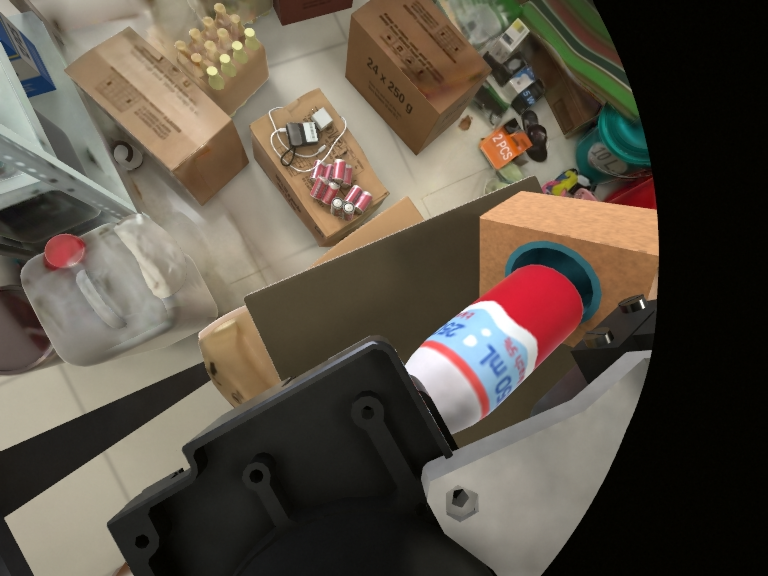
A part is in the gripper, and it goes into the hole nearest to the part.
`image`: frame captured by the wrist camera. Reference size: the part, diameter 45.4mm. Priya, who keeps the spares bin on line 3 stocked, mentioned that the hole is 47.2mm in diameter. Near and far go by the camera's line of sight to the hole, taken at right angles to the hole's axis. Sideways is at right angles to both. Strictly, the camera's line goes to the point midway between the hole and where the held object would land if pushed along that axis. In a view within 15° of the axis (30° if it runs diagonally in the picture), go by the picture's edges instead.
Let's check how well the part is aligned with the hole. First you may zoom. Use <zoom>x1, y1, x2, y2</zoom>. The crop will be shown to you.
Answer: <zoom>400, 220, 630, 450</zoom>
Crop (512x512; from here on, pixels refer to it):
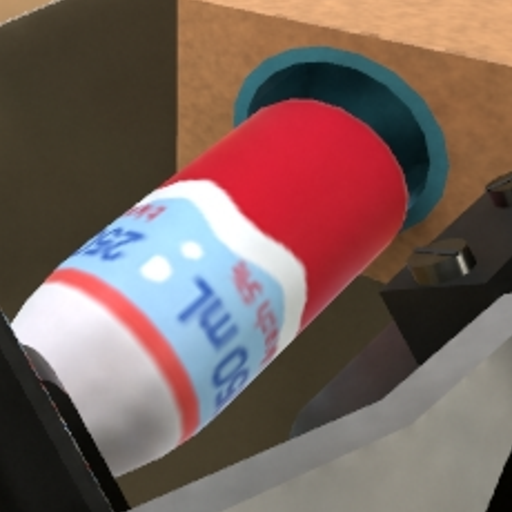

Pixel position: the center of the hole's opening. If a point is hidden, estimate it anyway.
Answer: [330, 145]

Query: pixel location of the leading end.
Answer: [326, 170]

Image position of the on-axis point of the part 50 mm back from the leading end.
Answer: [204, 276]

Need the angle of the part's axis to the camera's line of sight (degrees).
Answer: 47°

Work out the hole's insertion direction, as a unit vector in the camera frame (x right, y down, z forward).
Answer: [0.72, -0.46, 0.52]

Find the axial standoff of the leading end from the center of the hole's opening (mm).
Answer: 2 mm

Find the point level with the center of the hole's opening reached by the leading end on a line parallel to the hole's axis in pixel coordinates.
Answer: [331, 165]

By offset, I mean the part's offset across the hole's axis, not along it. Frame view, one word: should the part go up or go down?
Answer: up

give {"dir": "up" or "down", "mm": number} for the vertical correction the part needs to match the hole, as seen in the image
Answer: {"dir": "up", "mm": 4}

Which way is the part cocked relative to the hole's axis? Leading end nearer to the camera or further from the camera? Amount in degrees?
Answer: nearer, 6°

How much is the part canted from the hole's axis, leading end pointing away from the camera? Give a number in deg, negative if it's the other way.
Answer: -6

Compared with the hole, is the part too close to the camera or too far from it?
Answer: Too far
